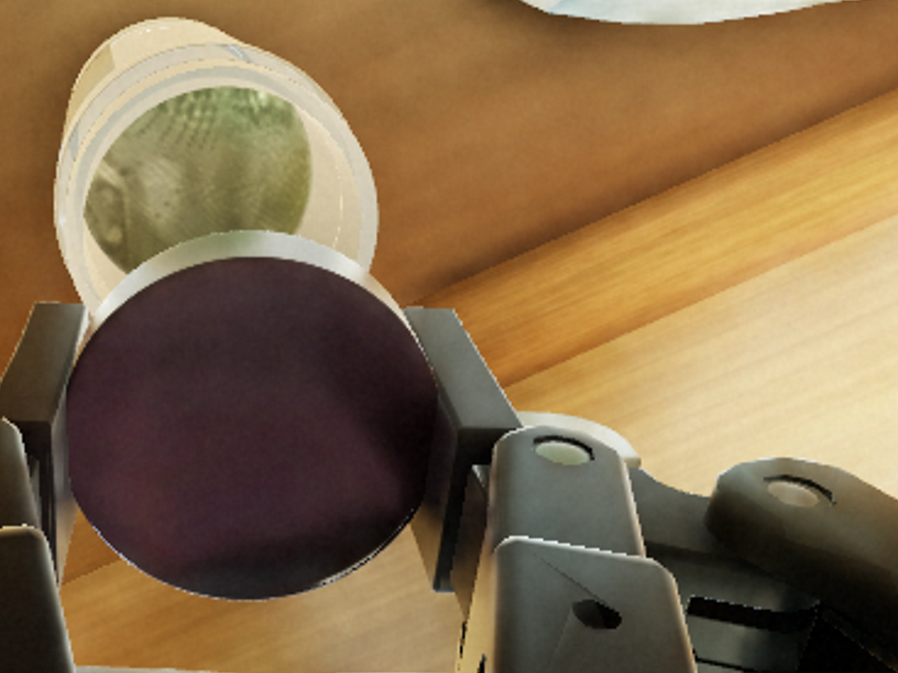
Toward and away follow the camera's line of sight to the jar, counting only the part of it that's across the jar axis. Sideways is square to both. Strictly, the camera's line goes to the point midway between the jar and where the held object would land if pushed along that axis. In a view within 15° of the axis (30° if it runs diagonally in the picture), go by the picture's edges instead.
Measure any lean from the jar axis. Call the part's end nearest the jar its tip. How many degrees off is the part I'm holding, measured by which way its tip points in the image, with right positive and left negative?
6°

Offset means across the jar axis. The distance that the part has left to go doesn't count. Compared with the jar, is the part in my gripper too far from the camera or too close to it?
It's too far from the camera.

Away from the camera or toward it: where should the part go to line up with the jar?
Toward it

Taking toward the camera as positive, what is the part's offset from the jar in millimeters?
-19.3 mm

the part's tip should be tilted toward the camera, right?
yes

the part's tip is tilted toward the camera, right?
no

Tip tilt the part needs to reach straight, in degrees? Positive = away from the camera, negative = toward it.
-3°
